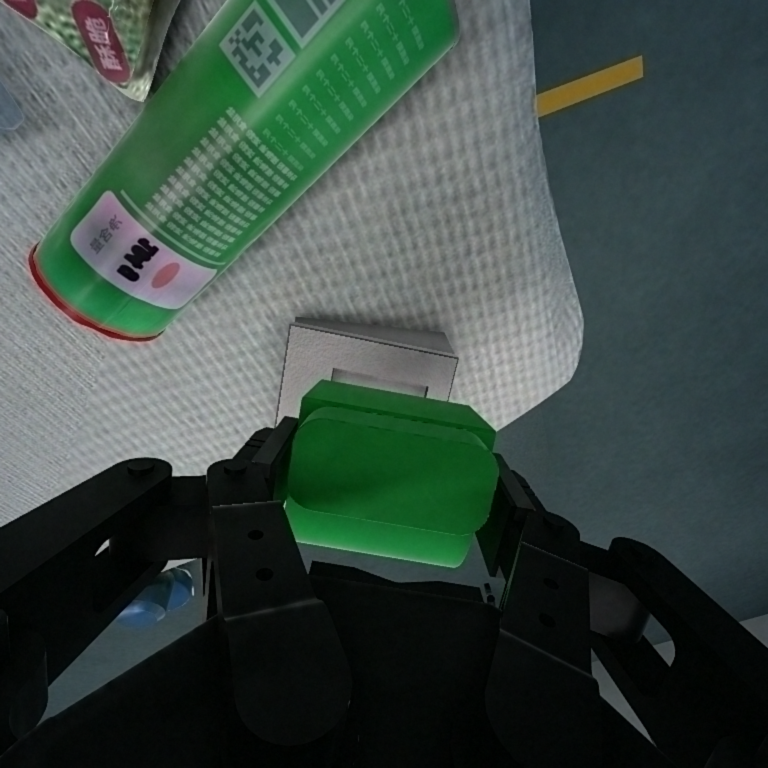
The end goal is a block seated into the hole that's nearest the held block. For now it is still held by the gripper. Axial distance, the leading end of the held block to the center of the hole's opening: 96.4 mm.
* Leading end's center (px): (382, 461)

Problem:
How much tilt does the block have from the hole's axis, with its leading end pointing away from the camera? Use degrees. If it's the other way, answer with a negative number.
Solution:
+4

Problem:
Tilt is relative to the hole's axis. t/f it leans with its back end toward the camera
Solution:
true
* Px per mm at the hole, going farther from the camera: 1.5
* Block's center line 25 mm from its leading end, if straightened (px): (382, 490)
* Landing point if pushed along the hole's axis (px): (383, 399)
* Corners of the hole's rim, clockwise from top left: (333, 367), (428, 386), (409, 471), (317, 454)
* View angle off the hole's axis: 18°

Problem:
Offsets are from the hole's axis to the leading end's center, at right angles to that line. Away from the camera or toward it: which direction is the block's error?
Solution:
Toward the camera.

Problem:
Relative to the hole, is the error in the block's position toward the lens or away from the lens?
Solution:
Toward the lens
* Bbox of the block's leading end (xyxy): [299, 378, 470, 538]

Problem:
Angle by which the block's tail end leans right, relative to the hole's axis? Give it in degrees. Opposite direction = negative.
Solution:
0

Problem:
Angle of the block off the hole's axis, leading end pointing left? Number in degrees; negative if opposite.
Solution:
0
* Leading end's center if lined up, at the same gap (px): (364, 493)
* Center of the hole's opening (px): (372, 421)
